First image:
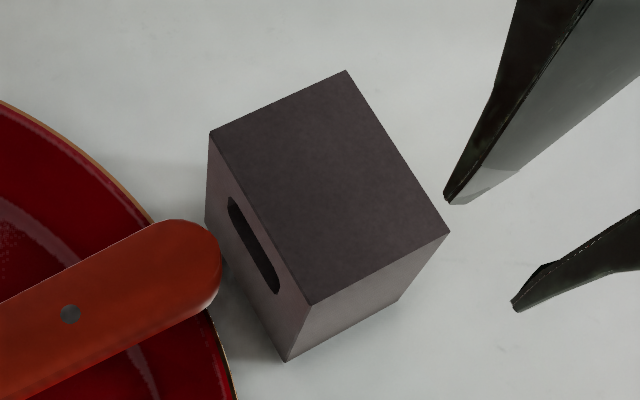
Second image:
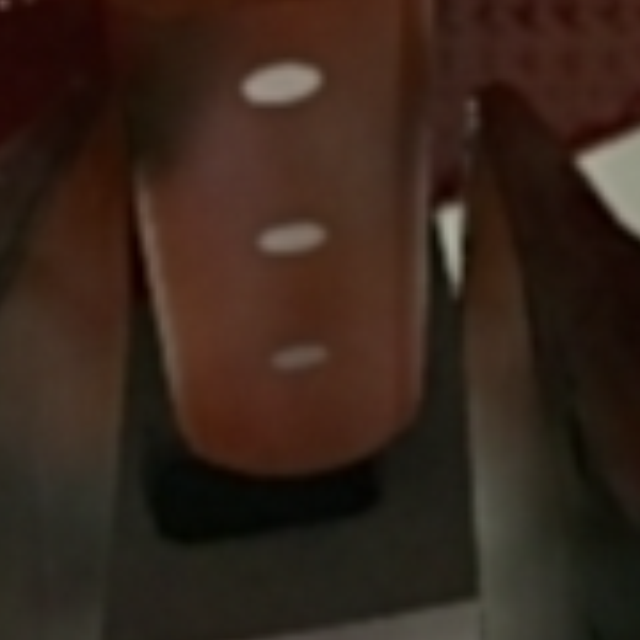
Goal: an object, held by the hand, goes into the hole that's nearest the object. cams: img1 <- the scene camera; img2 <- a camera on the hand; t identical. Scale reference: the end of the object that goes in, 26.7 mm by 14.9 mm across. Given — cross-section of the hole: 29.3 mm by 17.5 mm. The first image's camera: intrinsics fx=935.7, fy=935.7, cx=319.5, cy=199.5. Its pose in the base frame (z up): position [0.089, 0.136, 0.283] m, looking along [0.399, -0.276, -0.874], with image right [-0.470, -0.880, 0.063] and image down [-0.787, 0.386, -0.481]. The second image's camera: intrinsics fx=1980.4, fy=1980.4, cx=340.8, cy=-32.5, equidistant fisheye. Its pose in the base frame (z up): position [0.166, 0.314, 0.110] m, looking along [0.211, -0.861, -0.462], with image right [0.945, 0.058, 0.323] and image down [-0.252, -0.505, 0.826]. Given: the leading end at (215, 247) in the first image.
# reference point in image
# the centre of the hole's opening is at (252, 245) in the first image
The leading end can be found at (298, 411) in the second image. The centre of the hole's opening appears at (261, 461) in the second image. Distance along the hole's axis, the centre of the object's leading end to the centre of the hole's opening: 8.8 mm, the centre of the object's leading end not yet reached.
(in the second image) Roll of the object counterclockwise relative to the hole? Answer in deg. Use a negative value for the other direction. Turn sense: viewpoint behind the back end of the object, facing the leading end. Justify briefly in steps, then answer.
Across its leading end, its midline runs from (246, 418) to (349, 403)
Matched to the hole, that would run from (246, 420) to (349, 401)
So it's rolled about 2° clockwise
Answer: -2
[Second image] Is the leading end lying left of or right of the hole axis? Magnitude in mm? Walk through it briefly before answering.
Leading end at (298, 411), hole at (261, 461)
Gap along the axis ≈ 8.8 mm
Pushed straight in, it lands at (299, 431)
Its miss has a component of 39.9 px right
Scale that way ≈ 8.39 px/mm
Offset = 39.9 / 8.39 = 4.8 mm
Answer: right, 4.8 mm
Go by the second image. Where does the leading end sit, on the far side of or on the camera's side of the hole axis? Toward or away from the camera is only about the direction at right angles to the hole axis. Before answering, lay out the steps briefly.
The second image: leading end at (298, 411), hole at (261, 461)
The first image: leading end at (215, 247), hole at (252, 245)
Let g be the gap along the axis, d the offset away from the second image's camera, and s the offset to the right in the second image
s ≈ 4.7 mm
In the second image it looks 5.4 mm out along the axis: 0.26 g + 0.96 d - 0.04 s = 5.4
In the first image it looks 9.5 mm out along the axis: 0.98 g + 0.21 d + 0.03 s = 9.5
Solving: g = 8.8 mm, d = 3.4 mm
Answer: far side
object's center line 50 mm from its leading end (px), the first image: (47, 333)
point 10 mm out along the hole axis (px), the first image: (221, 262)
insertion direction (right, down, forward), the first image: [0.85, -0.43, 0.30]
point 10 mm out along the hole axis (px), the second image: (258, 439)
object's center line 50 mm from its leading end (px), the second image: (286, 255)
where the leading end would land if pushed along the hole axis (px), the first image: (243, 234)
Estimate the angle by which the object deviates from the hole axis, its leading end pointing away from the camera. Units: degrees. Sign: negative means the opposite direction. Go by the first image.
0
